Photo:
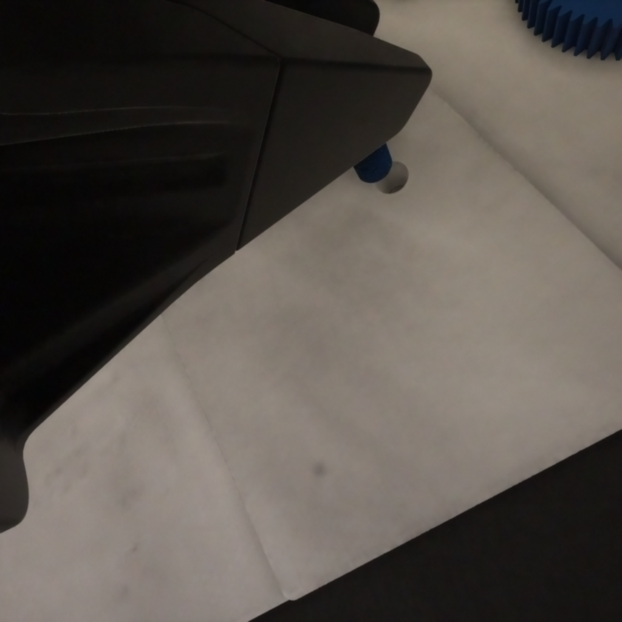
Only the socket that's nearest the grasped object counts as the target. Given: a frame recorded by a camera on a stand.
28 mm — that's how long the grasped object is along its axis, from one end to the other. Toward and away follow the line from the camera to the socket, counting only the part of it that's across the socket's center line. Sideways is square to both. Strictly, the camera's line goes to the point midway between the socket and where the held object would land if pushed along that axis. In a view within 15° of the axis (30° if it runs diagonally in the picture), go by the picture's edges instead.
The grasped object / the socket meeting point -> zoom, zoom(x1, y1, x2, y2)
zoom(310, 130, 440, 260)
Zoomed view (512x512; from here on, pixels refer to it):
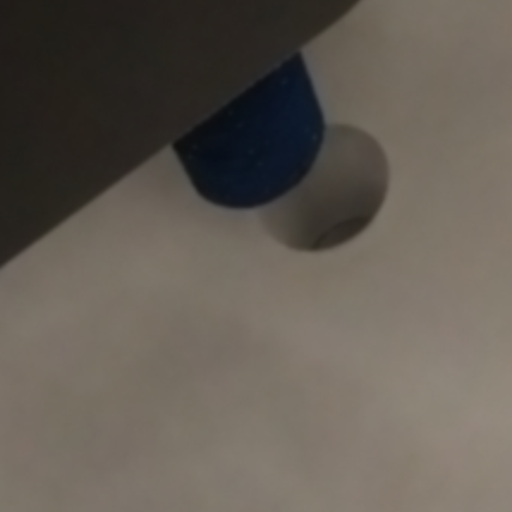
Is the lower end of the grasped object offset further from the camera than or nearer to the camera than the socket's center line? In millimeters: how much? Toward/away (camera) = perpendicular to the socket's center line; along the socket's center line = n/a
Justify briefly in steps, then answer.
Leading end at (254,143), socket at (320,186)
Gap along the axis ≈ 16.2 mm
Pushed straight in, it lands at (316,265)
Its miss has a component of 67.1 px nearer to the camera
Scale that way ≈ 13.19 px/mm
Offset = 67.1 / 13.19 = 5.1 mm
Answer: Nearer, 5.1 mm
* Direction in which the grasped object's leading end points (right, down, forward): [0.39, 0.19, 0.90]
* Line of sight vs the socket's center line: 31°
